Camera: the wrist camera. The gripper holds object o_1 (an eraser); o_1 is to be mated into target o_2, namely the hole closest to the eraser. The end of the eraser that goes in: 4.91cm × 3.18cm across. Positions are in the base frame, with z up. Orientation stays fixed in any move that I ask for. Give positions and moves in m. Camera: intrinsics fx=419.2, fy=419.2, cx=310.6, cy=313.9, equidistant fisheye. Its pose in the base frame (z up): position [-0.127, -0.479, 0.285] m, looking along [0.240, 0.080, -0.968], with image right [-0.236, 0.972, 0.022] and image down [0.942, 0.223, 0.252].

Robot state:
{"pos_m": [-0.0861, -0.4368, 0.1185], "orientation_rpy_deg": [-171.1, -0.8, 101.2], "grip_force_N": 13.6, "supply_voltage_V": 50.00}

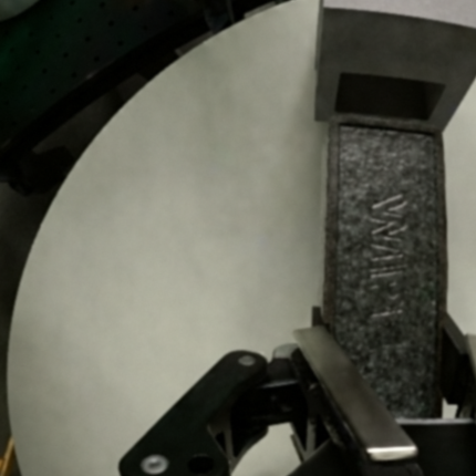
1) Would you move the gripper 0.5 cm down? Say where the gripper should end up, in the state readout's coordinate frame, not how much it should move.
[-0.0861, -0.4368, 0.1135]
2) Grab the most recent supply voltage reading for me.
50.00 V
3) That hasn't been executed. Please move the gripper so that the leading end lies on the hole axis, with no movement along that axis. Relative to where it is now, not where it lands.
[0.0014, 0.0071, -0.0067]
